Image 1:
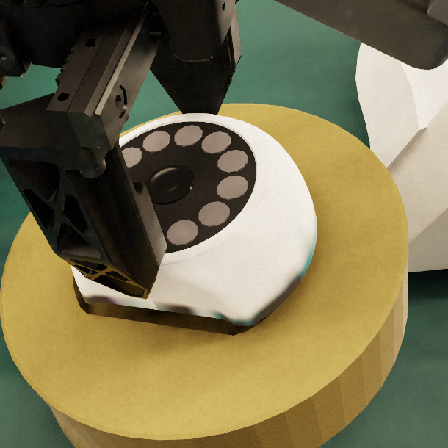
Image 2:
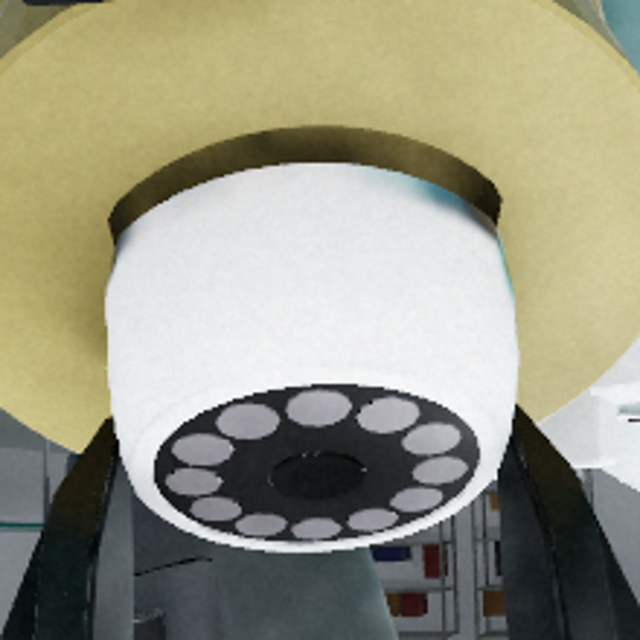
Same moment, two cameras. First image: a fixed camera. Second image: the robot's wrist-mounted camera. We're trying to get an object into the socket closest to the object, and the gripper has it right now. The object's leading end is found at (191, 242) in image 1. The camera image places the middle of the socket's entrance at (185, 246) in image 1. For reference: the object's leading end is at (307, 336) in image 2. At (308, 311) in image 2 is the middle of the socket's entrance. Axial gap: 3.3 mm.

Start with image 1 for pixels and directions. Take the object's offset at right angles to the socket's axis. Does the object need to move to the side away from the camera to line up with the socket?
Yes

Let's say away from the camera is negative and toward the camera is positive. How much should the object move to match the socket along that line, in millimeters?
-2.0 mm

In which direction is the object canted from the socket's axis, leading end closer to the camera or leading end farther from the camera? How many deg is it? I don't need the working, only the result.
Farther, 1 degree

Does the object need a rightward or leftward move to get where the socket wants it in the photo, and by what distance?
Leftward, 2.3 mm

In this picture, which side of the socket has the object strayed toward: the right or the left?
It has strayed toward the right.
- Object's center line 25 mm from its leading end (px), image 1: (172, 192)
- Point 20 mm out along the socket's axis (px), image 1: (170, 208)
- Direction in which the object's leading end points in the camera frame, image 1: [0.32, 0.52, 0.79]
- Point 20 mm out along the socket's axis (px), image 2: (316, 403)
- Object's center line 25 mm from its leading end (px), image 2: (316, 455)
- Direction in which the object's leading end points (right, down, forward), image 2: [-0.03, -0.84, 0.54]
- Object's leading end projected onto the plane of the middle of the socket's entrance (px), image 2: (306, 322)
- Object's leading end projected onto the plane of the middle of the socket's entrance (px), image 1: (193, 248)
